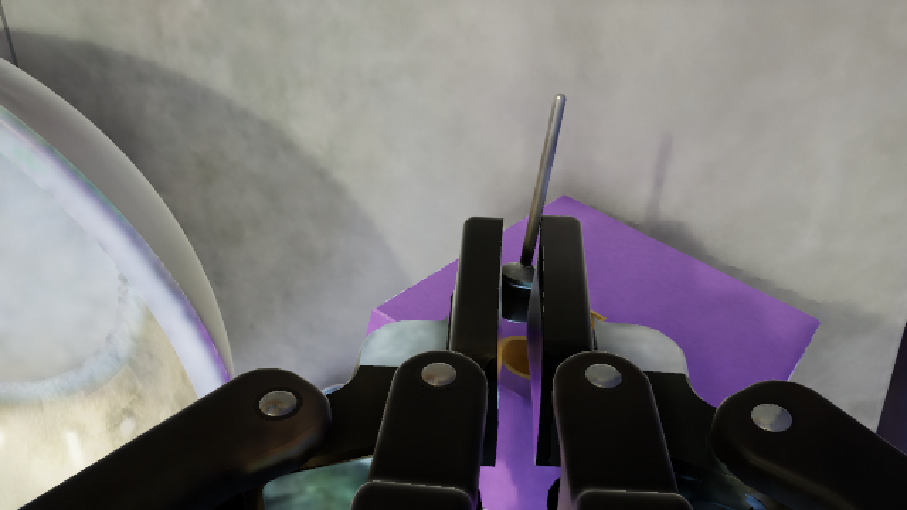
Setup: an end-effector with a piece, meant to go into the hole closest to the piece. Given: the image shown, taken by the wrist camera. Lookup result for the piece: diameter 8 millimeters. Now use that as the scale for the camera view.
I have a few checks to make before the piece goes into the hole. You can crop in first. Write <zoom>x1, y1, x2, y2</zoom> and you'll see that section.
<zoom>390, 130, 680, 420</zoom>
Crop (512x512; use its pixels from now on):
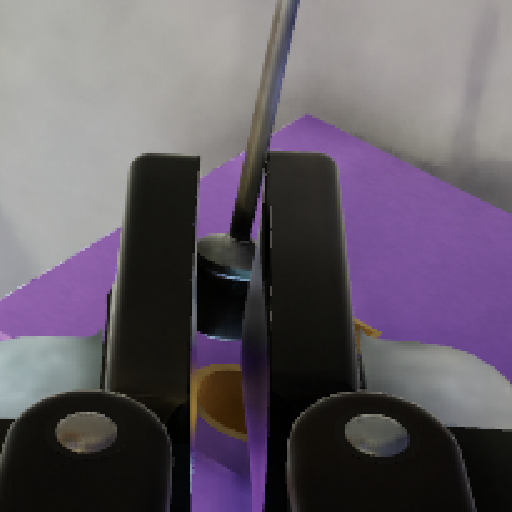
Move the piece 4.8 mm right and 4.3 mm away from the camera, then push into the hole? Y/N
No. Swing the piece's back end 6° right and 8° towards the camera, pivoting on its leading end. Then make that move, and push it straight in.
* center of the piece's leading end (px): [220, 326]
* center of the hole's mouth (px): [246, 402]
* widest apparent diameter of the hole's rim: 103 px
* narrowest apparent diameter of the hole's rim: 59 px
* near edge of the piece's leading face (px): [214, 341]
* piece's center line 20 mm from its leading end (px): [261, 130]
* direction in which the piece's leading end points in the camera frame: [-0.16, 0.92, 0.36]
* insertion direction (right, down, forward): [-0.23, 0.84, 0.50]
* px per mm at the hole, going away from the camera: 5.6
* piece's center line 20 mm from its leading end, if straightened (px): [279, 147]
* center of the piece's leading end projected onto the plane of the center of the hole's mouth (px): [193, 410]
